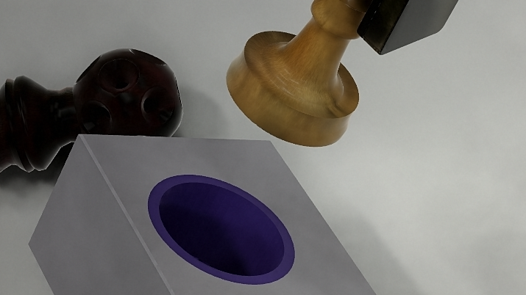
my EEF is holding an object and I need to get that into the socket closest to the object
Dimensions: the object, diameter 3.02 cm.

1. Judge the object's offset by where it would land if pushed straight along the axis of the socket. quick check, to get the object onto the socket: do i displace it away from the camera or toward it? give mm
toward the camera, 4 mm
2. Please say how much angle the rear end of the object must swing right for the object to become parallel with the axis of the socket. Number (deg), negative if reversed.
-1
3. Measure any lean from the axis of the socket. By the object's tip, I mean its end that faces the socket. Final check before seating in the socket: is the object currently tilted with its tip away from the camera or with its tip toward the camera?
It is tilted with its tip 5° away from the camera.
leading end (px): (285, 102)
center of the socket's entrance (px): (222, 227)
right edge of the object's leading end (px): (342, 136)
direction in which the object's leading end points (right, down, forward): [-0.46, 0.67, 0.58]
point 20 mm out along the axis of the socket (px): (257, 165)
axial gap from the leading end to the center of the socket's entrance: 36 mm
